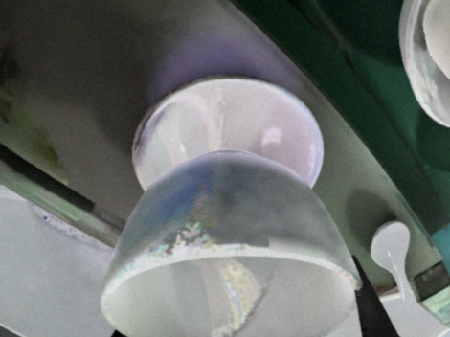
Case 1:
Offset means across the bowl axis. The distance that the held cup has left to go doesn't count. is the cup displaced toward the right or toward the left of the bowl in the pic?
toward the left
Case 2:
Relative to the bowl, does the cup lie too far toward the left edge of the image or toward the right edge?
It lies too far toward the left edge.
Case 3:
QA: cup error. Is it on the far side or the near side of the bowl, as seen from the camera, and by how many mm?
Near side, 9.3 mm
